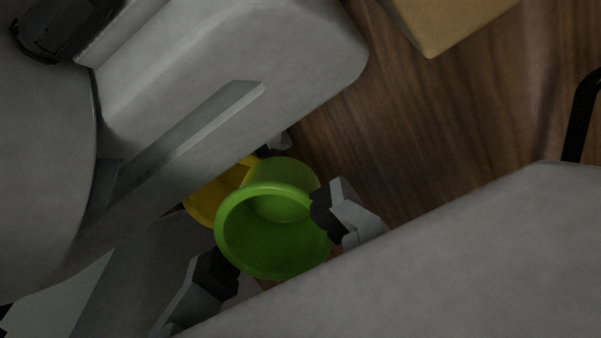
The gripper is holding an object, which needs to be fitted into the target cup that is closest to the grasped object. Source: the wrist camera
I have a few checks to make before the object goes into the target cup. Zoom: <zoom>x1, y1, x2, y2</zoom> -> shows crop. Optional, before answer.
<zoom>170, 0, 470, 300</zoom>
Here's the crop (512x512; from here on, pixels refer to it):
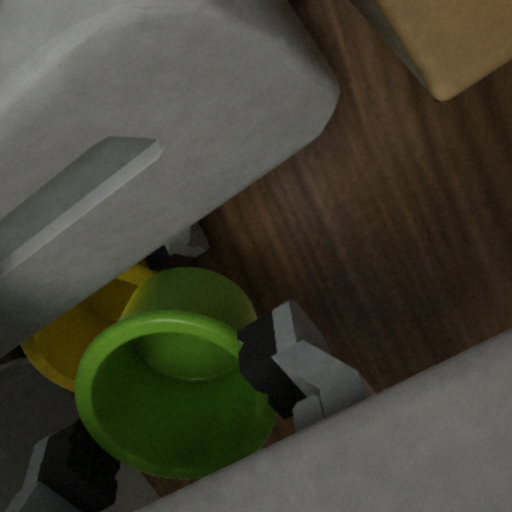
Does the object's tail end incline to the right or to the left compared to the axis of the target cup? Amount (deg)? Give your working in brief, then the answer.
Leading end at x=191, y=326
30 mm back along its center line: x=178, y=387
If it were straight, that would be at x=187, y=398
The difference has a component of 10.8 px to the left
At about 3.88 px/mm, that's 10.8 / 3.88 = 2.8 mm
Its tail end leans asin(2.8 / 30) = 5° that way, so its leading end points to the right
So: left, 5°
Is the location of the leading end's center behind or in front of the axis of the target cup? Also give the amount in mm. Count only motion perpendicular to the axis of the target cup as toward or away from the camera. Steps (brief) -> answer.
Leading end at x=191, y=326, target cup at x=105, y=337
Gap along the axis ≈ 4.3 mm
Pushed straight in, it lands at x=191, y=317
Its miss has a component of 31.5 px toward the viewer
Scale that way ≈ 2.55 px/mm
Offset = 31.5 / 2.55 = 12.4 mm
So: in front, 12.4 mm
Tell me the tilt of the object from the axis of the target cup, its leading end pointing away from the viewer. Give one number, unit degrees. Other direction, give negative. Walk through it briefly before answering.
Leading end at x=191, y=326
30 mm back along its center line: x=178, y=387
If it were straight, that would be at x=187, y=398
The difference has a component of 9.4 px toward the viewer
At about 2.83 px/mm, that's 9.4 / 2.83 = 3.3 mm
Its tail end leans asin(3.3 / 30) = 6° that way, so its leading end points away from the viewer
So: 6
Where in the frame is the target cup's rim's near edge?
x=110, y=278
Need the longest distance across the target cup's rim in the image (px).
146 px
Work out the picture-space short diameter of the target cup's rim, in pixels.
110 px
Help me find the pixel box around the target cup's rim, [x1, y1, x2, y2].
[32, 277, 177, 389]
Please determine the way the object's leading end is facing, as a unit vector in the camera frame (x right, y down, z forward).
[0.07, -0.47, 0.88]
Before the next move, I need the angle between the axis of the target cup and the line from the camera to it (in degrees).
41°
